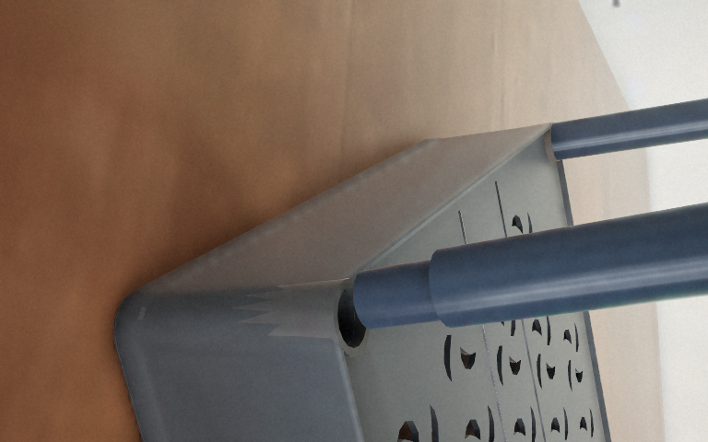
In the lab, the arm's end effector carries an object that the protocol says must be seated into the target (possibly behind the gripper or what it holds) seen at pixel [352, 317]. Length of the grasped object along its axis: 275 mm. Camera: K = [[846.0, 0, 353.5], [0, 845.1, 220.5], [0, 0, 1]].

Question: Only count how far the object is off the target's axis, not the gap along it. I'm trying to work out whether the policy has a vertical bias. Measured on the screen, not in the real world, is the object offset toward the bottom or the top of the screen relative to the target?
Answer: Top

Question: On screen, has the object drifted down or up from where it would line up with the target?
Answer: Up

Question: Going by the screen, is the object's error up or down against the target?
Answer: The error is up on the screen.

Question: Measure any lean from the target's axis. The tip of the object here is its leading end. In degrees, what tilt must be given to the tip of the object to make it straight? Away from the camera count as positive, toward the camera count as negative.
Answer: -2.0°

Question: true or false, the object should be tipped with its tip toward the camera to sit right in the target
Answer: true

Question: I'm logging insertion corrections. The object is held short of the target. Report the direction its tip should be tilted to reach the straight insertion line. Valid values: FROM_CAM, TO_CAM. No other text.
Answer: TO_CAM

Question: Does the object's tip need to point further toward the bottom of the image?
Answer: No

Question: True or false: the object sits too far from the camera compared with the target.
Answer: False
